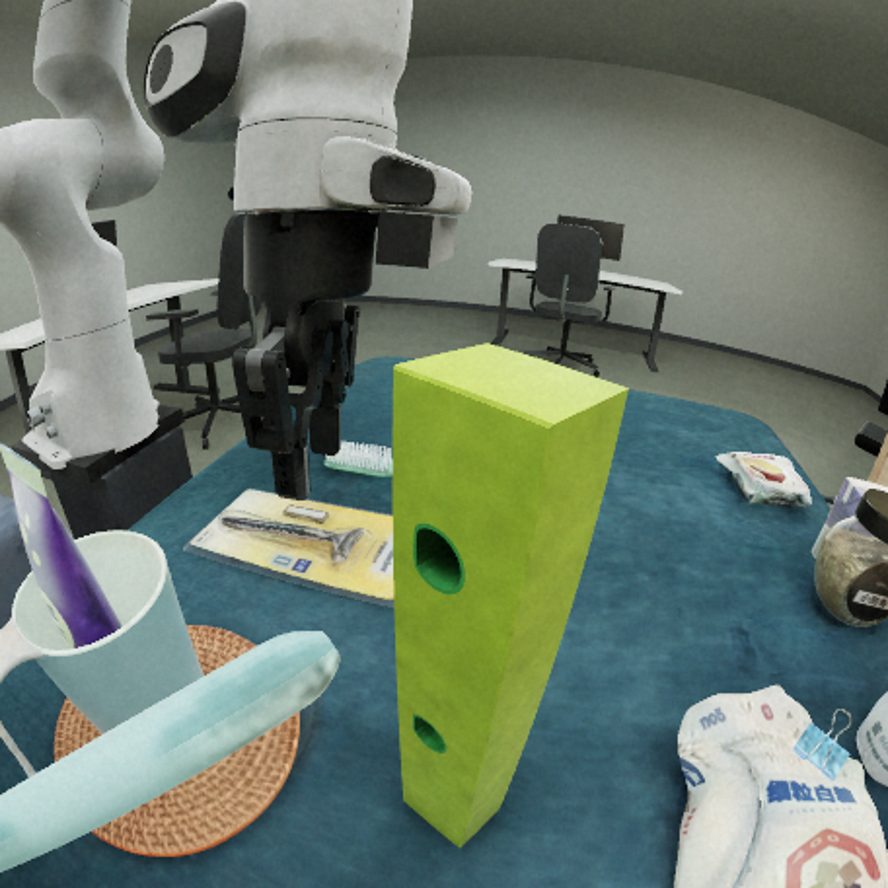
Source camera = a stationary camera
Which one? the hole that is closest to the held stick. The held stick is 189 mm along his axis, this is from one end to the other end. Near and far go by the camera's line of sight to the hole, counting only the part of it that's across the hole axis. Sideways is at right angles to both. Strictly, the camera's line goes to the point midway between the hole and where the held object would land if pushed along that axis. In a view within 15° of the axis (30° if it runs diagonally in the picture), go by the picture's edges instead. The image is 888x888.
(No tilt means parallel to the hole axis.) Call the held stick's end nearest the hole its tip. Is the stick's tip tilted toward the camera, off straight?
Yes.
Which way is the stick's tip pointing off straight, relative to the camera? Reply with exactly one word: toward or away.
toward
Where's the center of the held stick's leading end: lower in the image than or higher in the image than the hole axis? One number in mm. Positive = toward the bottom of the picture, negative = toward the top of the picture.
3.6
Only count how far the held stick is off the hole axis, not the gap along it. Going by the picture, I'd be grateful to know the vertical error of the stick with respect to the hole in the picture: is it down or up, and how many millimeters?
Down, 3.6 mm
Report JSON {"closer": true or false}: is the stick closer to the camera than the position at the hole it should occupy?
{"closer": false}
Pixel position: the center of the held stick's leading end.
(331, 646)
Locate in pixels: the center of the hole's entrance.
(435, 559)
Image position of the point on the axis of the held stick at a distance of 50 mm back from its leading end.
(119, 771)
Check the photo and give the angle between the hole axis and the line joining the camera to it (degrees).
56°
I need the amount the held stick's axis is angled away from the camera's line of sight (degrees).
82°
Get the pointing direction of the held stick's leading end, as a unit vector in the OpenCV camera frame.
[0.74, -0.42, 0.52]
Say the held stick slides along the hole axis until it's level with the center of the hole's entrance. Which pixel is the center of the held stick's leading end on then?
(437, 577)
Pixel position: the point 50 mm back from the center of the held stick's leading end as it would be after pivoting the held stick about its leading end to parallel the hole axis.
(109, 778)
